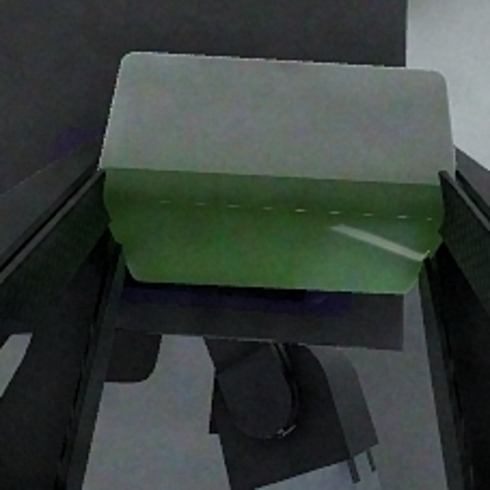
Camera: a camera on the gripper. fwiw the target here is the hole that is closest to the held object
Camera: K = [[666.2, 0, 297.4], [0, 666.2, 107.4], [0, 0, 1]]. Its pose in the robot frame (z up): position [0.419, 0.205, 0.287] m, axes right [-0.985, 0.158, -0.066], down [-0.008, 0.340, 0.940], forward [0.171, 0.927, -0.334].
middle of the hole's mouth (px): [206, 223]
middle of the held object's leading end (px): [275, 224]
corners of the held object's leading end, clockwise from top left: [152, 158], [402, 172], [410, 297], [131, 283]
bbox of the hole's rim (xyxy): [57, 141, 334, 304]
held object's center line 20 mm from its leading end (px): [278, 178]
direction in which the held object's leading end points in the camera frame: [-0.06, 0.54, 0.84]
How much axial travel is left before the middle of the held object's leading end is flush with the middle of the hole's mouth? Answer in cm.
Unclear when looking along the axis: probably 0.3 to 1.8 cm. A side view would settle it.
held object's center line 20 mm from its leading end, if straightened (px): [300, 206]
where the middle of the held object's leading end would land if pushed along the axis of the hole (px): [266, 230]
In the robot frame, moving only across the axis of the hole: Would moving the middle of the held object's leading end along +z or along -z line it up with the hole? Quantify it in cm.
0.0 cm
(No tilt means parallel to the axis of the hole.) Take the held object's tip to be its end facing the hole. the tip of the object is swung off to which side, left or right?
right
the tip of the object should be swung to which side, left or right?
left
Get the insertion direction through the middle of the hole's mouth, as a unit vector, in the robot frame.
[0.39, 0.92, 0.00]
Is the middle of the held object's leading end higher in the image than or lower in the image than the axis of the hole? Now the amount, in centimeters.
0.1 cm lower
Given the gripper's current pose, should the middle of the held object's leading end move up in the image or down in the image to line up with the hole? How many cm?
0.1 cm up
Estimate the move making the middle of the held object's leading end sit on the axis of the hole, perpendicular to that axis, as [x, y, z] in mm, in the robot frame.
[11.5, -4.9, -0.2]
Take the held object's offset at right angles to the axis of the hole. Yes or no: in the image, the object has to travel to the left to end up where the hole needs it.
Yes
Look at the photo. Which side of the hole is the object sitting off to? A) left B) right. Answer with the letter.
B
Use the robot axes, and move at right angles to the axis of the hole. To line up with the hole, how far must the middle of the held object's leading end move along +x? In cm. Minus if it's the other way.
1.2
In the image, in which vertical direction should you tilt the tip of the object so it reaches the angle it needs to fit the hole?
Up
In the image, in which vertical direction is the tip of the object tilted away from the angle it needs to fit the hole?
Down
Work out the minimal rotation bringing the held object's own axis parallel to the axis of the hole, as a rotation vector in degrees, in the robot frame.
[-12, 5, -11]
